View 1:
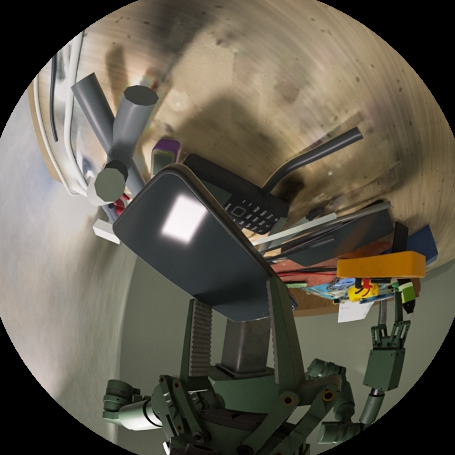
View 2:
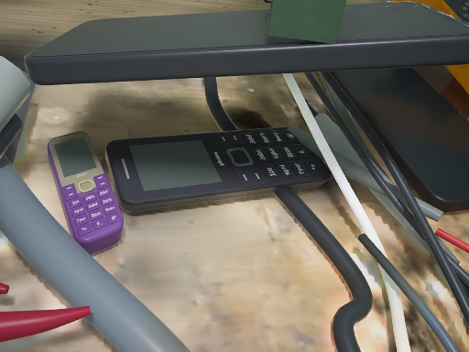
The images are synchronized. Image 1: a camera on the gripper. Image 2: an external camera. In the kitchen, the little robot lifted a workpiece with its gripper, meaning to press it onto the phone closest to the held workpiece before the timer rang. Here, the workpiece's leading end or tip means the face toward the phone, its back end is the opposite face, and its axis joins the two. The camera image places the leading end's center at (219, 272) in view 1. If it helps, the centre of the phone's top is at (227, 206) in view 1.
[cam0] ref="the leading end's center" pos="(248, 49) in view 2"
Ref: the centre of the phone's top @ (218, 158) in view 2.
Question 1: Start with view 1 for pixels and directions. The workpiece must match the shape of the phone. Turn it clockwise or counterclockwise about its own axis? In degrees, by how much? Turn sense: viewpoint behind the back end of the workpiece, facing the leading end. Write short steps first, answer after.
Across its leading end, its midline runs from (187, 283) to (263, 256)
Matched to the phone, that would run from (200, 290) to (249, 244)
So it's rolled about 22° clockwise
Answer: 22° counterclockwise
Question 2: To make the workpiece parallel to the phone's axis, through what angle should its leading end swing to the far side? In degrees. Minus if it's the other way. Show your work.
If it were straight, the workpiece would be seen about 73° from end-on
It's seen about 54° from end-on
Its back end leans 73 - 54 = 19° to the near side, so its leading end points to the far side
Answer: -19
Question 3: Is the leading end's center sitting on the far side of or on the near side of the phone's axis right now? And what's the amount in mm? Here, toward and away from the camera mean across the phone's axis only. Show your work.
View 1: leading end at (219, 272), phone at (227, 206)
View 2: leading end at (248, 49), phone at (218, 158)
Let g be the gap along the axis, d the offset away from view 1's camera, and s the offset to the right in view 1
s ≈ 2.2 mm
In view 1 it looks 51.2 mm out along the axis: 0.77 g + 0.63 d - 0.01 s = 51.2
In view 2 it looks 48.0 mm out along the axis: 0.76 g - 0.43 d + 0.49 s = 48.0
Solving: g = 63.7 mm, d = 3.5 mm
Answer: 3.5 mm to the far side
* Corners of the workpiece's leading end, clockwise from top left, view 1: (178, 154), (299, 300), (237, 316), (115, 221)
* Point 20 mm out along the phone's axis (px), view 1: (224, 223)
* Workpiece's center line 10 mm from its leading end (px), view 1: (217, 282)
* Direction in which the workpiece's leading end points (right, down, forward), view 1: [0.11, -0.62, 0.78]
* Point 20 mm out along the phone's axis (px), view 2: (224, 128)
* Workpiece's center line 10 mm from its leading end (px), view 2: (247, 25)
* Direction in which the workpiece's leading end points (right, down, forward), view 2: [0.06, 0.86, 0.50]
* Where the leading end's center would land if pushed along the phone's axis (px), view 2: (225, 160)
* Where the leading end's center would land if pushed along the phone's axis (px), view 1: (229, 209)
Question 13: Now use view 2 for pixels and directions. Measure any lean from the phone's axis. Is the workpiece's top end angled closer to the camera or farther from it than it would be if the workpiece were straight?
It's angled farther from the camera.
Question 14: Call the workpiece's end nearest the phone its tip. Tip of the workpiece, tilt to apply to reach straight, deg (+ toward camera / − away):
-12°
